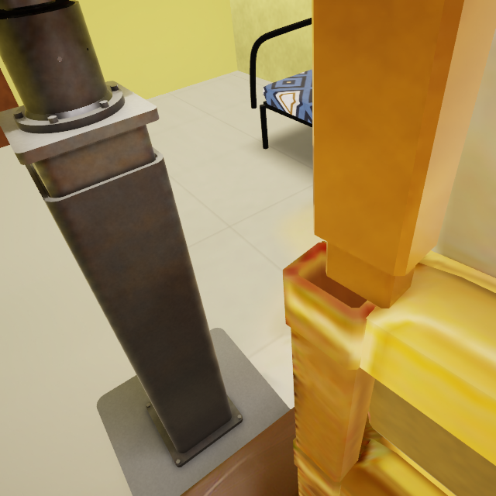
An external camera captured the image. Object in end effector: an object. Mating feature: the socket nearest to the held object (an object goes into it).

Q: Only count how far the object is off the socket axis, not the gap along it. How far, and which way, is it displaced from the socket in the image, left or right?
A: 9.5 mm right
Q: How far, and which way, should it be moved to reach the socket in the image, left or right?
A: 9.5 mm left
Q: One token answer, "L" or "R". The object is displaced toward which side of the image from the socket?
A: R
